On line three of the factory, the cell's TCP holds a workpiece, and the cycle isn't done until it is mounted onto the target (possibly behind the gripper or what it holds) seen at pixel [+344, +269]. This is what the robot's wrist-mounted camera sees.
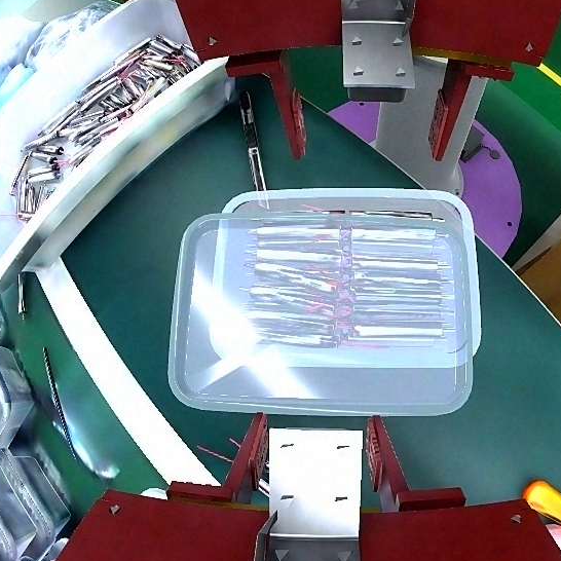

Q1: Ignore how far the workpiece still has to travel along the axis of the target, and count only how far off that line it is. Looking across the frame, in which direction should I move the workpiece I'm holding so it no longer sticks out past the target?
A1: To the right.
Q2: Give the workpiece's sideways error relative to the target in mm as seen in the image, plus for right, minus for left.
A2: -12.9 mm
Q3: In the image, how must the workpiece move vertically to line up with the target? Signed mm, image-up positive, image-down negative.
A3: +29.5 mm
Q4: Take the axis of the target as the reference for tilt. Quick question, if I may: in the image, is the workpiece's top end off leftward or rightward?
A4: It is off 6° rightward.
